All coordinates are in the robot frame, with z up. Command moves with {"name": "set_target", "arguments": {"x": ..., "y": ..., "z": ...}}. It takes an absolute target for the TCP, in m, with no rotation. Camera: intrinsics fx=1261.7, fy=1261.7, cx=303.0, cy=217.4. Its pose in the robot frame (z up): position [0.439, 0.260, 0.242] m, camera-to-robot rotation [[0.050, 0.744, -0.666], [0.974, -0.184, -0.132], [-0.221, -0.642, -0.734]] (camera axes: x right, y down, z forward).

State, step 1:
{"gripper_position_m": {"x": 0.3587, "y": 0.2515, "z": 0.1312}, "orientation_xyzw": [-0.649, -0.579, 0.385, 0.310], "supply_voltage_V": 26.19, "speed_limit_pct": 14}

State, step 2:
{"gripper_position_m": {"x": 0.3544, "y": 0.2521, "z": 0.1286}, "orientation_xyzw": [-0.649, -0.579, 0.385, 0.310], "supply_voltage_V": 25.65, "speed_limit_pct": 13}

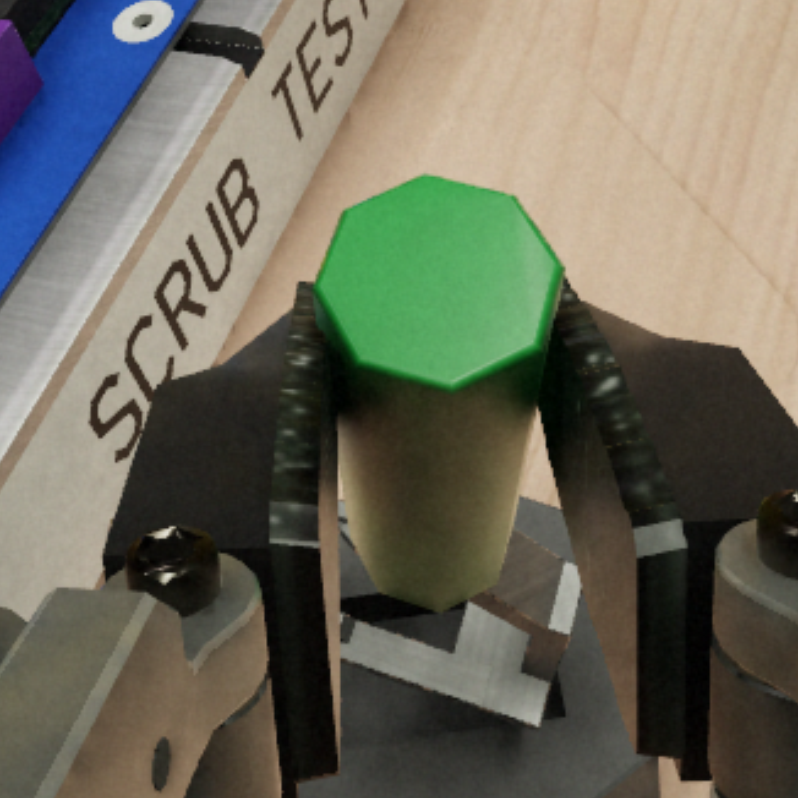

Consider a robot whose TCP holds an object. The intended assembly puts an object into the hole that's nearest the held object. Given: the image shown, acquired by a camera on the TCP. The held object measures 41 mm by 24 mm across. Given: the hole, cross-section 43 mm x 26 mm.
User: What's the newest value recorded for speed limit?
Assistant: 13%
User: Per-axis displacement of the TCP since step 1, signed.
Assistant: {"x": -0.0043, "y": 0.0006, "z": -0.0026}
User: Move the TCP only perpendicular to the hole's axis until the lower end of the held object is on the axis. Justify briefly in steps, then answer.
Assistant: Now at {"x": 0.3544, "y": 0.2521, "z": 0.1286}
Move by {"x": -0.0004, "y": -0.0034, "z": 0.0000}
x: 0.3544 - 0.0004 = 0.3540
y: 0.2521 - 0.0034 = 0.2487
z: 0.1286 + 0.0000 = 0.1286
Final answer: {"name": "set_target", "arguments": {"x": 0.3540, "y": 0.2487, "z": 0.1286}}
